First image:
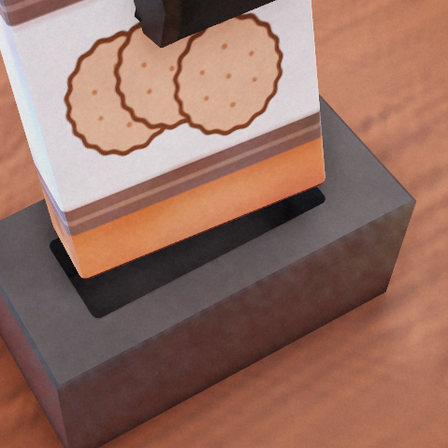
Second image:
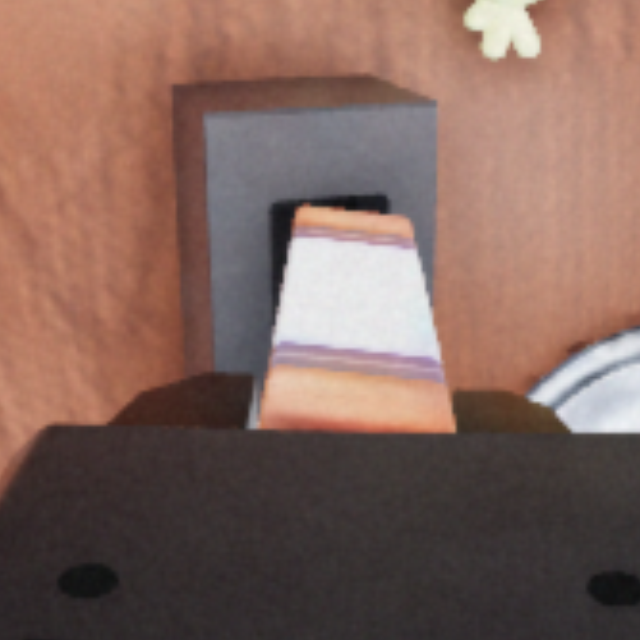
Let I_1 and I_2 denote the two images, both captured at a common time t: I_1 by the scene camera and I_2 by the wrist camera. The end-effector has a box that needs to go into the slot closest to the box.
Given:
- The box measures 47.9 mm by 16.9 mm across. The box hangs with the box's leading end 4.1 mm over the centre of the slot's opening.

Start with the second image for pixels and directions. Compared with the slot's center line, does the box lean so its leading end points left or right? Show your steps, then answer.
Leading end at [335, 358]
20 mm back along its center line: [334, 415]
If it were straight, that would be at [376, 413]
The difference has a component of 40.6 px left
At about 7.03 px/mm, that's 40.6 / 7.03 = 5.8 mm
Its back end leans asin(5.8 / 20) = 17° that way, so its leading end points right
Final answer: right

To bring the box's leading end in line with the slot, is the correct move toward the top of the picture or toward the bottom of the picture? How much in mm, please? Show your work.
Leading end at [335, 358], slot at [331, 350]
Gap along the axis ≈ 4.1 mm
Pushed straight in, it lands at [328, 349]
Its miss has a component of 1.8 px toward the top of the picture
Scale that way ≈ 5.86 px/mm
Offset = 1.8 / 5.86 = 0.3 mm
Final answer: 0.3 mm down

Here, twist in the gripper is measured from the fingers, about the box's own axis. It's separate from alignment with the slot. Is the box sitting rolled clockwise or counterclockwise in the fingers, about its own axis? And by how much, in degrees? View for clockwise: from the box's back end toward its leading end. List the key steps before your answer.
Across its leading end, its midline runs from [281, 352] to [390, 364]
Square in the fingers, that would run from [281, 358] to [390, 359]
So it's rolled about 6° clockwise
Final answer: 6° clockwise

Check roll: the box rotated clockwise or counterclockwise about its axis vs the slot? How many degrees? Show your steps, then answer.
Across its leading end, its midline runs from [281, 352] to [390, 364]
Matched to the slot, that would run from [281, 358] to [390, 358]
So it's rolled about 7° clockwise
Final answer: 7° clockwise
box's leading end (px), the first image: [187, 207]
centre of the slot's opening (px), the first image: [187, 221]
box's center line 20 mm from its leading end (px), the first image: [171, 122]
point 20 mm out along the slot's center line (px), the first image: [188, 159]
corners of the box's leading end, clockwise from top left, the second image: [297, 202], [411, 215], [369, 497], [267, 486]
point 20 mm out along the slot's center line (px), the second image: [370, 402]
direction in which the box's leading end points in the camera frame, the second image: [0.05, -0.33, 0.94]
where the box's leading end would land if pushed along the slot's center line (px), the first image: [187, 219]
